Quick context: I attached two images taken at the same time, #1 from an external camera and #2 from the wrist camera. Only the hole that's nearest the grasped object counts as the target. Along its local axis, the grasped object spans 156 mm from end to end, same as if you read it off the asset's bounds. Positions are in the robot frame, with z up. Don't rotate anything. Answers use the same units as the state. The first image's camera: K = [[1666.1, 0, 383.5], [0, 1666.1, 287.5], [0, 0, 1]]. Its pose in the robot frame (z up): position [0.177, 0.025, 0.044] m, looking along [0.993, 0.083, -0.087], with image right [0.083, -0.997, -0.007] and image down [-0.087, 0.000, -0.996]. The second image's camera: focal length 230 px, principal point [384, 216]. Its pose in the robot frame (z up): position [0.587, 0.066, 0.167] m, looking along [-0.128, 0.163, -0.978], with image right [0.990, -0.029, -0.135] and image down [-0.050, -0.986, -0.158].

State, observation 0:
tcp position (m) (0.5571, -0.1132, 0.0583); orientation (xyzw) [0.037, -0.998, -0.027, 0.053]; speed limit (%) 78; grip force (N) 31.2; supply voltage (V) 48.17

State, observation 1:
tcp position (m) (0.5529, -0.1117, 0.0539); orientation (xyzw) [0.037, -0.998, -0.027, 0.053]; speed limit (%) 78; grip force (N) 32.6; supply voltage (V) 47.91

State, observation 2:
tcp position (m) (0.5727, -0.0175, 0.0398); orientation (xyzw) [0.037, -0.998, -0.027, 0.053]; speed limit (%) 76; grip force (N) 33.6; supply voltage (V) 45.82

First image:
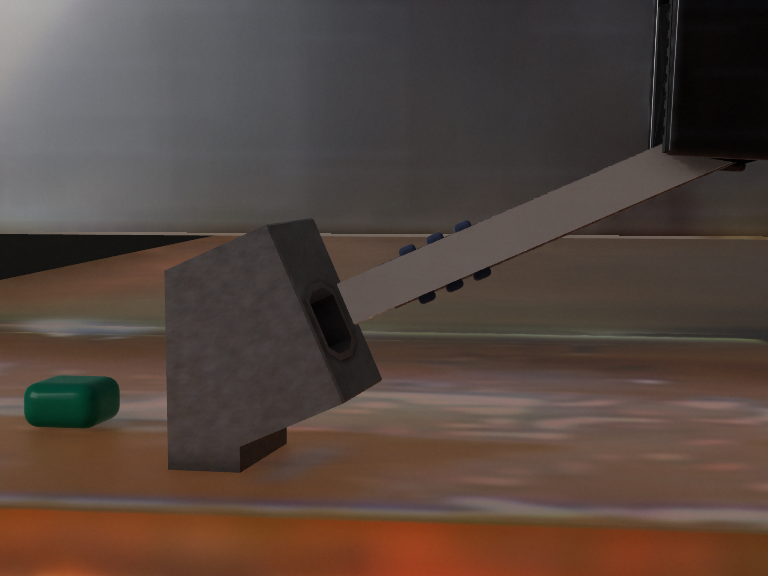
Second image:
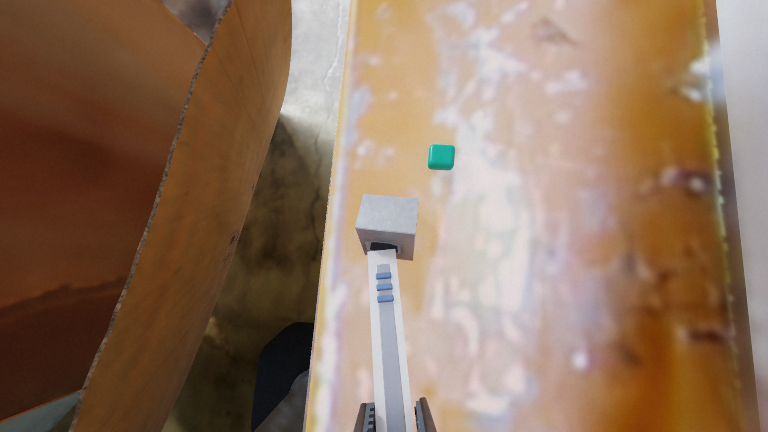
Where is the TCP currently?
(0.5727, -0.0175, 0.0398)
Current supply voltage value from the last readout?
45.82 V
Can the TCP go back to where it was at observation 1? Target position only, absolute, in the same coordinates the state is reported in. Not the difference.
(0.5529, -0.1117, 0.0539)
